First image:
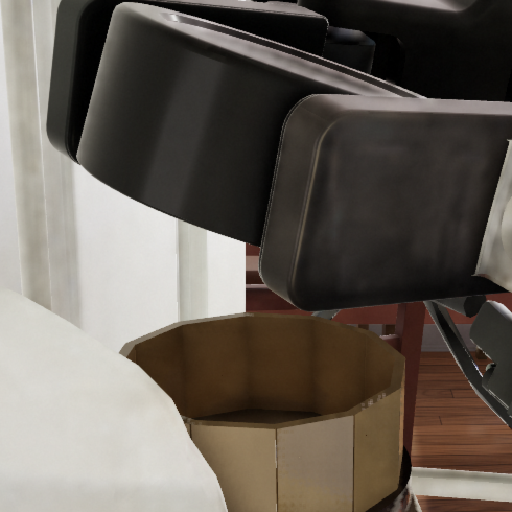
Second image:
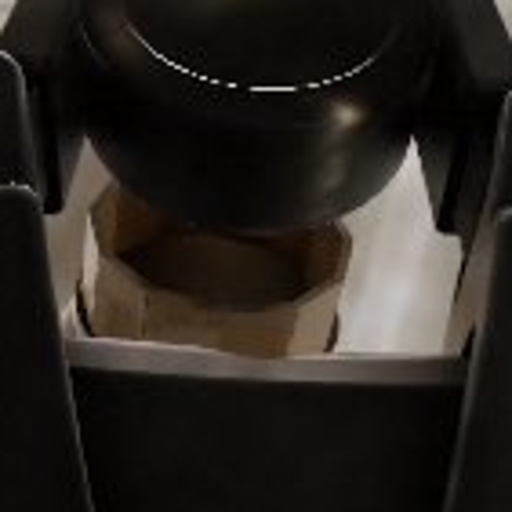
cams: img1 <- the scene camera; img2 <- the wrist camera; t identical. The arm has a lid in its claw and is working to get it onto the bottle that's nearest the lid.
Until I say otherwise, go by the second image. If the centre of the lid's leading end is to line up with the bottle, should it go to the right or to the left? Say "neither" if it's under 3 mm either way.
neither
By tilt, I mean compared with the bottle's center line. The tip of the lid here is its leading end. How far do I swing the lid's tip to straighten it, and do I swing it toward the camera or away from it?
17°, toward the camera
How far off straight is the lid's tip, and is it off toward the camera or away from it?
17°, away from the camera
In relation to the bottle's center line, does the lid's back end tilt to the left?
yes
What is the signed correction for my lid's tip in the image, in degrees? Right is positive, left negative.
-3°
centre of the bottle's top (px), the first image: [260, 363]
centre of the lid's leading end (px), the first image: [256, 208]
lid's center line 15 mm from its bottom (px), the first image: [290, 91]
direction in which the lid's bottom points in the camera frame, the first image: [-0.32, 0.91, 0.28]
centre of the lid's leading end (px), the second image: [248, 101]
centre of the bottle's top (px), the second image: [222, 226]
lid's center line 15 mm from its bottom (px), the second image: [256, 13]
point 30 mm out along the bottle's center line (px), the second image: [255, 36]
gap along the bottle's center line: 20.6 mm
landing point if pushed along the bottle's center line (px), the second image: [226, 226]
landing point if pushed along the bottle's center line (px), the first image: [257, 362]
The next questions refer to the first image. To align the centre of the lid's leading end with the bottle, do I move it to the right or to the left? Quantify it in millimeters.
right, 0.3 mm
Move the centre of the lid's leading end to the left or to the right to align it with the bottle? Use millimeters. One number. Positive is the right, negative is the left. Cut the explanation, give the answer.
+0.3
